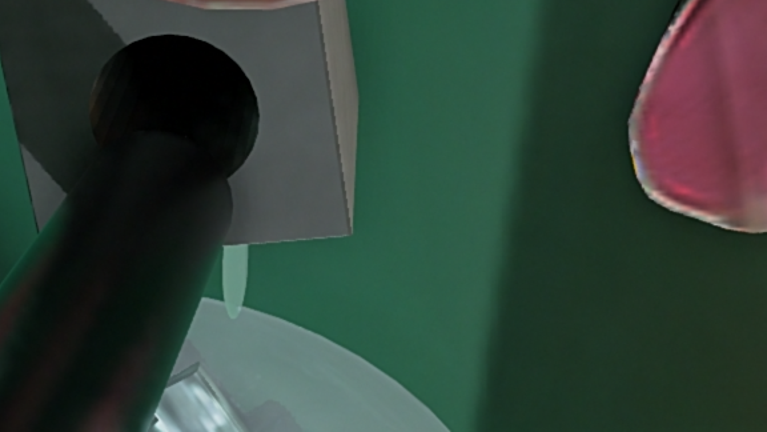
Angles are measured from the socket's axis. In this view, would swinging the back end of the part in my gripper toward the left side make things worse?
Yes

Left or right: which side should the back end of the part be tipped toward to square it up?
Right

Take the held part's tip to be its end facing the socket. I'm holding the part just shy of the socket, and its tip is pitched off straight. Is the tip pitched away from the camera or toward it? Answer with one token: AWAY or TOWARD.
AWAY

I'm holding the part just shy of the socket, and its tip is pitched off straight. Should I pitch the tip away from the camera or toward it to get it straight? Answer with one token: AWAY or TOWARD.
TOWARD

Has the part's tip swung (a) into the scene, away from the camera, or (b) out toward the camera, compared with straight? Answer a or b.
a

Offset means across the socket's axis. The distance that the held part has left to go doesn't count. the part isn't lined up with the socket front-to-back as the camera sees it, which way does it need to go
forward, toward the camera

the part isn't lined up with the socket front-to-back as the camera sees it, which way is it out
back, away from the camera
